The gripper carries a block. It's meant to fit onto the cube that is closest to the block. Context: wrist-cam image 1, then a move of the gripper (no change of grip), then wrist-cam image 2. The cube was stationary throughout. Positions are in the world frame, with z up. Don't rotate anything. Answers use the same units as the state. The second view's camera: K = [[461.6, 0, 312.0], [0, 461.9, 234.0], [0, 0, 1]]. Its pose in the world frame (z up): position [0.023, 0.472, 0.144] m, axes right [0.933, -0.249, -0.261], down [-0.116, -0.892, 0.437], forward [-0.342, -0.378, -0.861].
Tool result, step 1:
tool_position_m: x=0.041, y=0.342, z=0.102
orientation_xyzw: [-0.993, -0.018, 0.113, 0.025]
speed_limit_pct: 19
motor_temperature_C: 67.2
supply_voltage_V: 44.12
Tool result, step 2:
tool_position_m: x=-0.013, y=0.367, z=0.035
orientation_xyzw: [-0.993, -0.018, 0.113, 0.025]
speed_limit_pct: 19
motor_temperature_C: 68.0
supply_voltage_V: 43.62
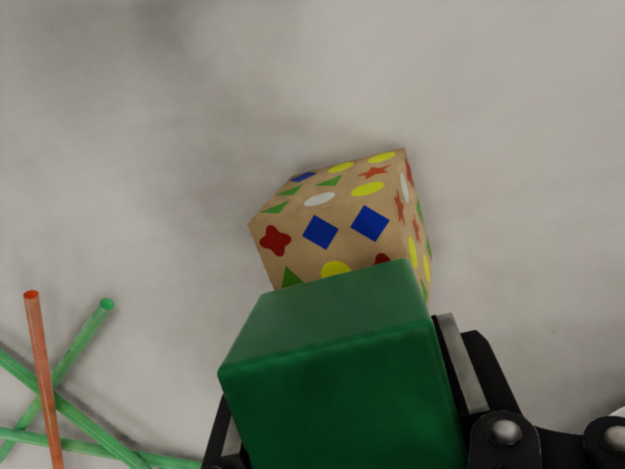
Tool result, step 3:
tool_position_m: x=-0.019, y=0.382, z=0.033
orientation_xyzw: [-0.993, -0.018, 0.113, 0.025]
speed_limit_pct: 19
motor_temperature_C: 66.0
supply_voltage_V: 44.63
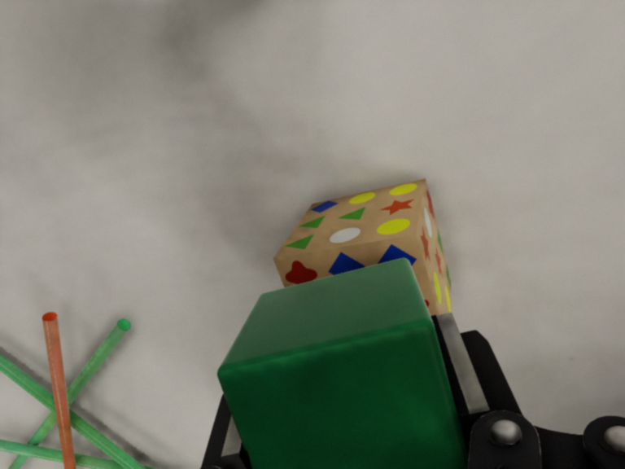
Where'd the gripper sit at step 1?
x=0.041, y=0.342, z=0.102

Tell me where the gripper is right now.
x=-0.019, y=0.382, z=0.033
